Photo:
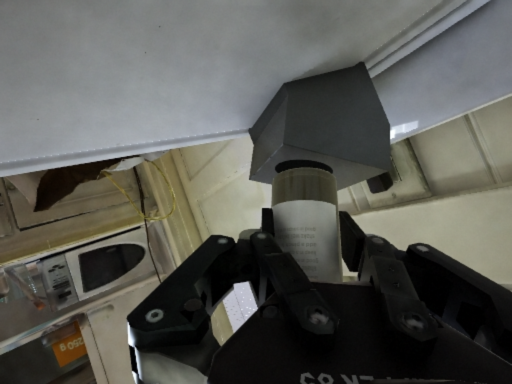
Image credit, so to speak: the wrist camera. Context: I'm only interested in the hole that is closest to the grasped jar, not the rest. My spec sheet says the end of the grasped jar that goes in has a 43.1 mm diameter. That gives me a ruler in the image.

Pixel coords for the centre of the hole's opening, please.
x=303, y=171
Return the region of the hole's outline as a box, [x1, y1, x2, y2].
[275, 159, 332, 180]
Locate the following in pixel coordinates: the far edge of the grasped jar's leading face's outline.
x=302, y=190
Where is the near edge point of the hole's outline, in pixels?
x=304, y=159
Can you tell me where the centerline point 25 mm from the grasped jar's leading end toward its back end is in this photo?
x=304, y=215
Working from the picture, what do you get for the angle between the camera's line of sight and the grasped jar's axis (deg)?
67
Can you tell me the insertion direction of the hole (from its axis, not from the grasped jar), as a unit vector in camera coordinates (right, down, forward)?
[0.13, -0.96, 0.26]
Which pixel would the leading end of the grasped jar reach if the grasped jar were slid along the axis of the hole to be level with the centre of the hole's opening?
x=305, y=158
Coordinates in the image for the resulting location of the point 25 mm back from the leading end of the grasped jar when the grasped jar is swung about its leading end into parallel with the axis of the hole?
x=300, y=215
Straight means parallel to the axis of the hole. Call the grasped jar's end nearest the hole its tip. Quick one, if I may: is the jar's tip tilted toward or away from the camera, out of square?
Away
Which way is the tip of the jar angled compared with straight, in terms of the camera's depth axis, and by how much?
Away from the camera, 5°
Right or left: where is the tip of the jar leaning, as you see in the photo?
left
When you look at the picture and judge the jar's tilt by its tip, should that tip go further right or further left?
The tip should go further right.
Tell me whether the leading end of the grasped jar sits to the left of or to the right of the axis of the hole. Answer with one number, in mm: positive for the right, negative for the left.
1
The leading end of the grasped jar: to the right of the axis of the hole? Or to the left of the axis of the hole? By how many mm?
1 mm right
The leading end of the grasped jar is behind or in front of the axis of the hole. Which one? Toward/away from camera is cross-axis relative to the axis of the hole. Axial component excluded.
in front
